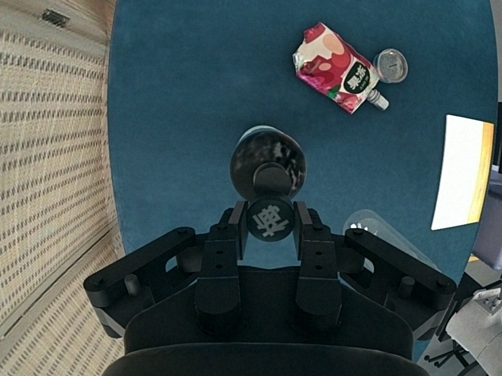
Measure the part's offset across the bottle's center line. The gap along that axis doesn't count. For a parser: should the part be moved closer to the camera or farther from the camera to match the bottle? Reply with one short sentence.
It should be moved closer to the camera.
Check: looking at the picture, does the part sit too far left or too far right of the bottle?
Too far left
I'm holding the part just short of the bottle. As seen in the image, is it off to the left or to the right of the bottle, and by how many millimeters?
To the left, 4.8 mm
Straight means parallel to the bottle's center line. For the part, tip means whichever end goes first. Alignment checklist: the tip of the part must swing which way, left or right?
left
